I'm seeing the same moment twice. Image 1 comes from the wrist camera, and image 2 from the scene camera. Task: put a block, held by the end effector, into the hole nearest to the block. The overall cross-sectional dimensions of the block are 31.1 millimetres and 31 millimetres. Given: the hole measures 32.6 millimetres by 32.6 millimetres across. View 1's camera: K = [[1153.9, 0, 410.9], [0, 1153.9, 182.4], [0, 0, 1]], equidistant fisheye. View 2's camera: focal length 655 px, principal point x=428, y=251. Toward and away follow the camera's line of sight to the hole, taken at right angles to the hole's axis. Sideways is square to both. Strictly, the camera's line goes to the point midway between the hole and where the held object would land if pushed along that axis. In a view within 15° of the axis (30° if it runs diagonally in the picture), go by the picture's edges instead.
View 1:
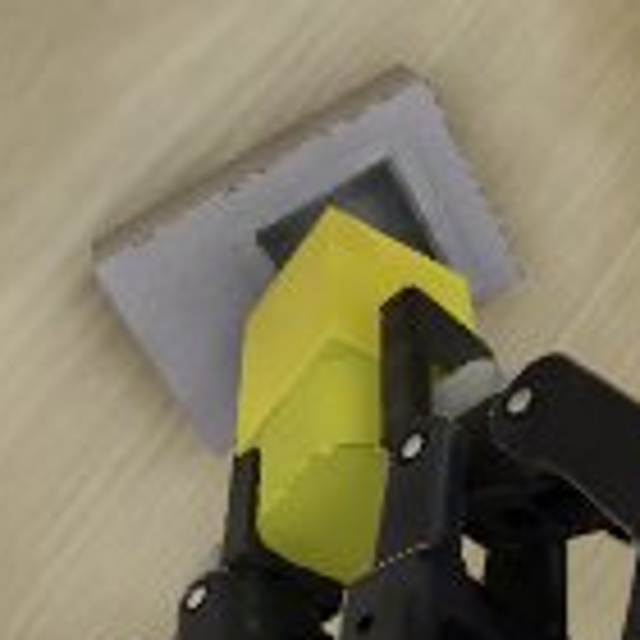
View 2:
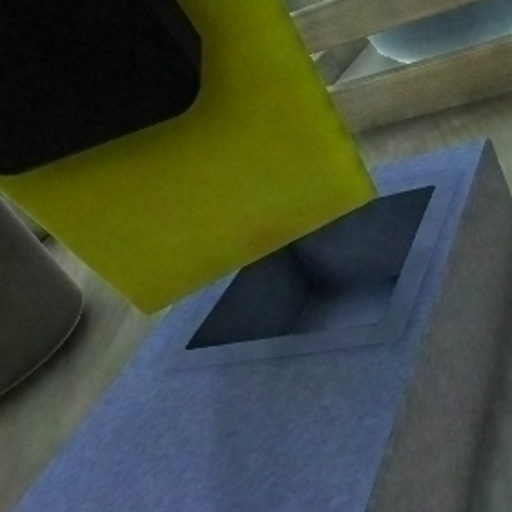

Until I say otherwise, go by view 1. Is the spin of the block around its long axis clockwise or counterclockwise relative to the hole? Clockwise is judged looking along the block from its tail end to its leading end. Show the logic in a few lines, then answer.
Across its leading end, its midline runs from x=285, y=265 to x=422, y=334
Matched to the hole, that would run from x=318, y=240 to x=390, y=357
So it's rolled about 31° counterclockwise
Answer: counterclockwise
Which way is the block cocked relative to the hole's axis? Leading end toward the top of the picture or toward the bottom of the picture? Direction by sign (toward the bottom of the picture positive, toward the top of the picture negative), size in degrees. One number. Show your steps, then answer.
Leading end at x=355, y=301
50 mm back along its center line: x=362, y=487
If it were straight, that would be at x=424, y=410
The difference has a component of 78.4 px toward the bottom of the picture
At about 5.72 px/mm, that's 78.4 / 5.72 = 13.7 mm
Its tail end leans asin(13.7 / 50) = 16° that way, so its leading end points toward the top of the picture
Answer: -16
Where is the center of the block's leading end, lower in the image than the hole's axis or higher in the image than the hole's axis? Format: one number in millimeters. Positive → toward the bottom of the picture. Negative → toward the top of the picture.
2.1
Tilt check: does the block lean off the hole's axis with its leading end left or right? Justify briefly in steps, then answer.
Leading end at x=355, y=301
50 mm back along its center line: x=362, y=487
If it were straight, that would be at x=424, y=410
The difference has a component of 58.6 px left
At about 6.35 px/mm, that's 58.6 / 6.35 = 9.2 mm
Its tail end leans asin(9.2 / 50) = 11° that way, so its leading end points right
Answer: right
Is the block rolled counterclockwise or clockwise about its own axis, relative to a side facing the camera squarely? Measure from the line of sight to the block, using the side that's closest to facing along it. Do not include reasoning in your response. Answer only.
clockwise
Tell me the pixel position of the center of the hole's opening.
x=359, y=259
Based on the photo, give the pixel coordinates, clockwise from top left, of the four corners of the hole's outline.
x=252, y=234, x=391, y=154, x=460, y=282, x=328, y=360
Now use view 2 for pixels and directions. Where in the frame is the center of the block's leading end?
x=237, y=178
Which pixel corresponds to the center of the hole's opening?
x=317, y=262
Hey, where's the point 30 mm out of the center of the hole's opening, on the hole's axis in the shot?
x=212, y=84
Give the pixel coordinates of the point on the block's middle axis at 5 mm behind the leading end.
x=218, y=152
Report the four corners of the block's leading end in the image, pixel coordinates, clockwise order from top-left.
x=122, y=164, x=310, y=69, x=380, y=196, x=144, y=318
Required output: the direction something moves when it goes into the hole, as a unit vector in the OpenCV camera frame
[0.37, 0.78, 0.51]
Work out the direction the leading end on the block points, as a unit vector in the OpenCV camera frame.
[0.27, 0.59, 0.76]
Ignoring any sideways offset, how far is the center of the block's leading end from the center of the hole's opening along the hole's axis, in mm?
18.7 mm
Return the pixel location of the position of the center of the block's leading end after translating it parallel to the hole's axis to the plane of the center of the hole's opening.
x=302, y=284
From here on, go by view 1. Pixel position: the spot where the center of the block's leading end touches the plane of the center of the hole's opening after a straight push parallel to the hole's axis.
x=336, y=271
